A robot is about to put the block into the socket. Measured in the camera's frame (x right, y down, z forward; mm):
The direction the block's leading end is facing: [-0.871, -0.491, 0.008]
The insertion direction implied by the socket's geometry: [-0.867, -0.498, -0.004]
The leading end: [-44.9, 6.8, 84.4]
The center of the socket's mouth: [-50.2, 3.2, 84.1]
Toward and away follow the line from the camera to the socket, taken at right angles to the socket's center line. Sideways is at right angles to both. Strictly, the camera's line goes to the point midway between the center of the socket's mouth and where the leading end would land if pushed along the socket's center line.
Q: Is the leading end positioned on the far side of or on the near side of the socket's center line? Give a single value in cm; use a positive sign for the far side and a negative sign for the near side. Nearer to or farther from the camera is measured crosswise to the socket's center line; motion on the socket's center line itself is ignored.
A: 0.04

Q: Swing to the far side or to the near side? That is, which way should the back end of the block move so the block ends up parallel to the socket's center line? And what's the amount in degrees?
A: 1° to the far side

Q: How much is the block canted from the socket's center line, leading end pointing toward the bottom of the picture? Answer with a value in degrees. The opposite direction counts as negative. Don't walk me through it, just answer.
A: 0
